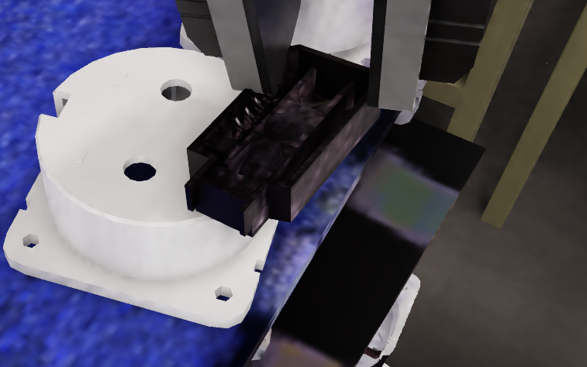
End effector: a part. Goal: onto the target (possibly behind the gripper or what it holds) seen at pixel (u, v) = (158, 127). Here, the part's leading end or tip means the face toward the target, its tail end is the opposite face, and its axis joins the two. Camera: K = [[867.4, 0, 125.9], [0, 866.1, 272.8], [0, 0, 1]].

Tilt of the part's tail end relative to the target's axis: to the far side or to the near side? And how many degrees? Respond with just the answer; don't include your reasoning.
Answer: 2 degrees to the far side
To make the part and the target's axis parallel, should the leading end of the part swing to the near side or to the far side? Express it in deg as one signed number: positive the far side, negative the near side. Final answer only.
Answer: 2
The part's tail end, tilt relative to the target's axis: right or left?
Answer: Left
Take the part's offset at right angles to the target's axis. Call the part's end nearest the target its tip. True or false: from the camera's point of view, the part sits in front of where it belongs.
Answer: True
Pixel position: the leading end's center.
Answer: (281, 154)
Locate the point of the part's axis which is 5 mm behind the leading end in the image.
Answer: (281, 131)
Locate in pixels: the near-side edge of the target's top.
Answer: (145, 225)
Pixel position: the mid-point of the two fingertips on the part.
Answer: (333, 24)
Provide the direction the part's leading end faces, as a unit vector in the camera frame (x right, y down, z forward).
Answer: [0.14, 0.62, 0.78]
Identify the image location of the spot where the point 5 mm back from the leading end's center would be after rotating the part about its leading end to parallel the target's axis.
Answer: (285, 132)
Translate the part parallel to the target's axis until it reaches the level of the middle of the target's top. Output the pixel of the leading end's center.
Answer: (279, 168)
